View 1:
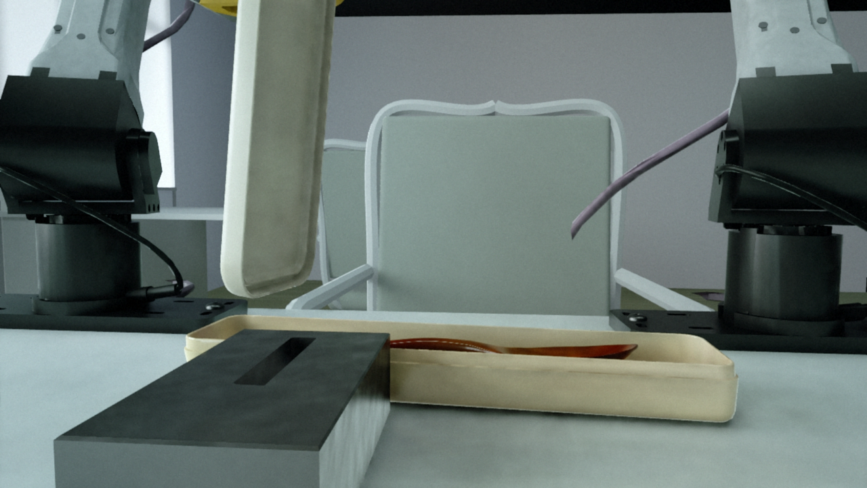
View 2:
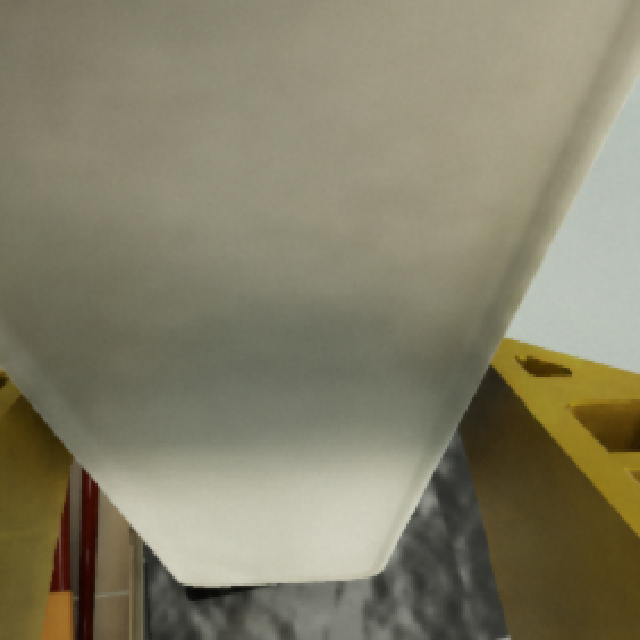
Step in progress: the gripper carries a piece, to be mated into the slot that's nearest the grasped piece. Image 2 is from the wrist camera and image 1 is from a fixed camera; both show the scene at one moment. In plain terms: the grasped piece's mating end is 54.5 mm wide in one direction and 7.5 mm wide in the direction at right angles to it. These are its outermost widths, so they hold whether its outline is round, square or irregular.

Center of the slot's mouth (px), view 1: (280, 357)
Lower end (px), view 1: (271, 289)
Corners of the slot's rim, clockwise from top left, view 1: (230, 384), (291, 337), (317, 337), (264, 385)
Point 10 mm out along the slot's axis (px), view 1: (279, 329)
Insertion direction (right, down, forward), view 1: [-0.01, 1.00, 0.08]
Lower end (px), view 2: (279, 568)
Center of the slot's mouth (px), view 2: (277, 565)
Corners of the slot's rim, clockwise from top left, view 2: (183, 564), (364, 530), (373, 566), (186, 602)
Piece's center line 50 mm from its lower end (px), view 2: (273, 524)
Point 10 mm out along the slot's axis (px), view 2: (277, 562)
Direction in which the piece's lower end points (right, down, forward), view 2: [0.05, 0.62, 0.79]
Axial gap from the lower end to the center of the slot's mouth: 23 mm
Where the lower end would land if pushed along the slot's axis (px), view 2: (279, 575)
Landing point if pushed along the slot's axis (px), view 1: (272, 357)
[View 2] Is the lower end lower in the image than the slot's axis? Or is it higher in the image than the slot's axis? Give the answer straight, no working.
Lower
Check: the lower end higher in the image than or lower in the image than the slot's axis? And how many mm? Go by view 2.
Lower, 3 mm
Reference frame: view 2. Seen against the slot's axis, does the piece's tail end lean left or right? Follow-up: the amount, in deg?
Left, 1 degree
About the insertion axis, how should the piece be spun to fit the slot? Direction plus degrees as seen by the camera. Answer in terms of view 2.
CCW 7°
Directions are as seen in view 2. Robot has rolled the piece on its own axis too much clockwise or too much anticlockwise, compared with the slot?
clockwise
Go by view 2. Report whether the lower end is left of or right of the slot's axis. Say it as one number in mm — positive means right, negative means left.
1
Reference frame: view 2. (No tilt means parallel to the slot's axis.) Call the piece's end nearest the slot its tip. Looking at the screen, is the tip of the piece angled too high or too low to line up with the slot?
Too low
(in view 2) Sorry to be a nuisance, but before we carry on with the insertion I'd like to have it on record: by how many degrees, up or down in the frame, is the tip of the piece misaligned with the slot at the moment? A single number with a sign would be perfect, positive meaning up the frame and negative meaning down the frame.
-5°
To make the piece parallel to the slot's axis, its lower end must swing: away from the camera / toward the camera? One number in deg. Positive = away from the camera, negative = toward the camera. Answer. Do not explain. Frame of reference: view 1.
-1
